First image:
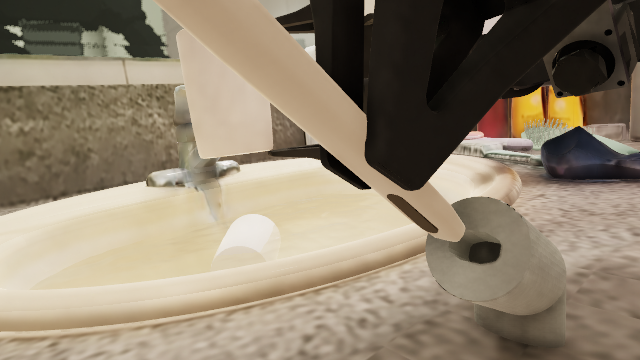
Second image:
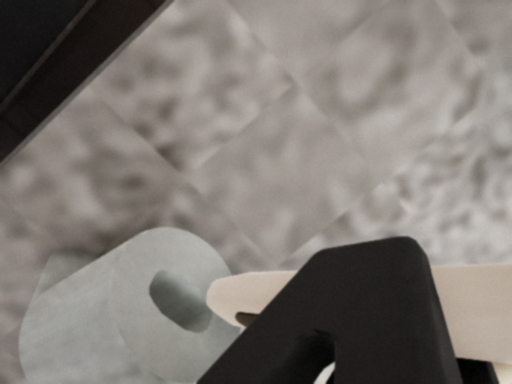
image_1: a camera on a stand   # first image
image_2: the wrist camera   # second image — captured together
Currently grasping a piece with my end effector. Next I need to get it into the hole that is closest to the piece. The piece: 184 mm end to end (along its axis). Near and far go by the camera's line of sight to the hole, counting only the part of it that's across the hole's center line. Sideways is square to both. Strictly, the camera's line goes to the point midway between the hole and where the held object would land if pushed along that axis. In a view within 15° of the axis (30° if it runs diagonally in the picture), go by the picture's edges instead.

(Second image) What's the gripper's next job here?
Swing the piece's rear end 15° up in the image and 5° farther from the camera, pivoting on its leading end. Move the piece 2.3 mm up in the image and 1.0 mm closer to the camera. Then push it straight in.
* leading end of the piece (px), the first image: (454, 236)
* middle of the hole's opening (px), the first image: (473, 246)
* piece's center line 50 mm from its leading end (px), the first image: (323, 113)
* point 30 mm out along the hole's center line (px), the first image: (418, 216)
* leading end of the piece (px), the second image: (215, 302)
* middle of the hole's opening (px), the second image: (181, 301)
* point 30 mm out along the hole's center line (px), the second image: (305, 248)
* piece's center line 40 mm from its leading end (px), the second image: (429, 310)
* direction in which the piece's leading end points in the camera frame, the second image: [-0.69, 0.11, 0.72]
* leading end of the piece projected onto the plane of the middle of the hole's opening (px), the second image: (190, 312)
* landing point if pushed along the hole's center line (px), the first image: (465, 242)
